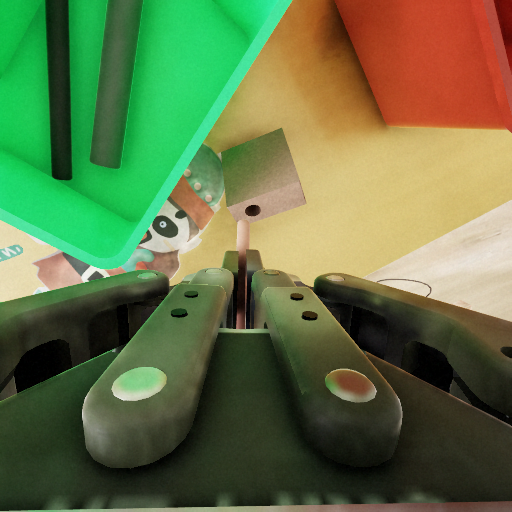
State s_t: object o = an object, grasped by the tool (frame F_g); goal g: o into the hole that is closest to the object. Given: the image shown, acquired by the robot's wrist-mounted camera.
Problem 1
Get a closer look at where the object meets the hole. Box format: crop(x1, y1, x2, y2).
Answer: crop(190, 180, 300, 290)
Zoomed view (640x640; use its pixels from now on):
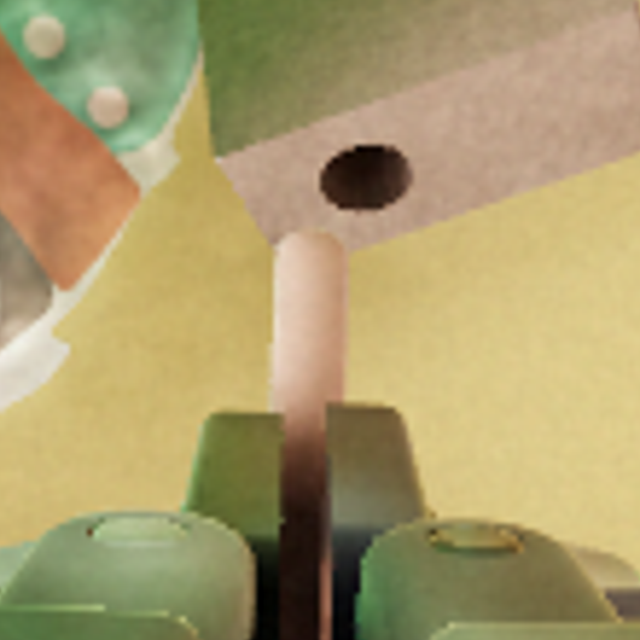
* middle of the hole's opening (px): [366, 179]
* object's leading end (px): [313, 238]
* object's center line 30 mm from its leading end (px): [301, 586]
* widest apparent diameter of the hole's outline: 94 px
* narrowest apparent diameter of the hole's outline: 66 px
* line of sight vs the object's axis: 59°
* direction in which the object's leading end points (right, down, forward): [0.01, -0.91, 0.41]
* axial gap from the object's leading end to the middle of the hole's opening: 6.0 mm
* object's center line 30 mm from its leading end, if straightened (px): [358, 544]
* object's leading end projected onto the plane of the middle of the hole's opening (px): [306, 186]
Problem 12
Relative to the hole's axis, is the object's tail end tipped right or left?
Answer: left
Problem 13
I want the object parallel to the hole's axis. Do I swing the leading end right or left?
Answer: left
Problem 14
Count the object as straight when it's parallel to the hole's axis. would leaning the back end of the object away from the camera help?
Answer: no
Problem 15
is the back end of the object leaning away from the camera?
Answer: yes
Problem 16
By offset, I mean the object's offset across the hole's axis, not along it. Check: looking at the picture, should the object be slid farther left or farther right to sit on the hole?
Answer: Farther right
